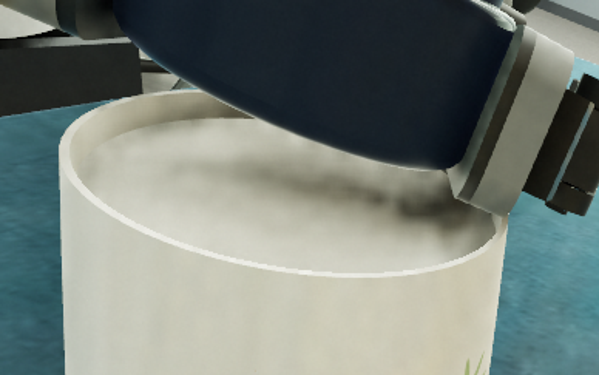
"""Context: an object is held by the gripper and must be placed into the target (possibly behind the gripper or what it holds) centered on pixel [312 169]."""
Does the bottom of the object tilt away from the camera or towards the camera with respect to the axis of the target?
towards
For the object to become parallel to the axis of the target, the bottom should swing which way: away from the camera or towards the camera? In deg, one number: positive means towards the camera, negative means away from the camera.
-6
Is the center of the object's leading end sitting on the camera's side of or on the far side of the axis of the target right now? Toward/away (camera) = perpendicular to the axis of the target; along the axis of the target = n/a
far side
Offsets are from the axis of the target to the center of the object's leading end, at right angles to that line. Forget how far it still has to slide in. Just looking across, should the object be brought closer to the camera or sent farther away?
closer
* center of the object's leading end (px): (306, 97)
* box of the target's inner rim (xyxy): [69, 91, 502, 273]
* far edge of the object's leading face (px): (305, 65)
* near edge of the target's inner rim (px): (308, 271)
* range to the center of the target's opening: 10.1 cm
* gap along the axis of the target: 8.2 mm
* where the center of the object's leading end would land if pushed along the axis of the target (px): (302, 158)
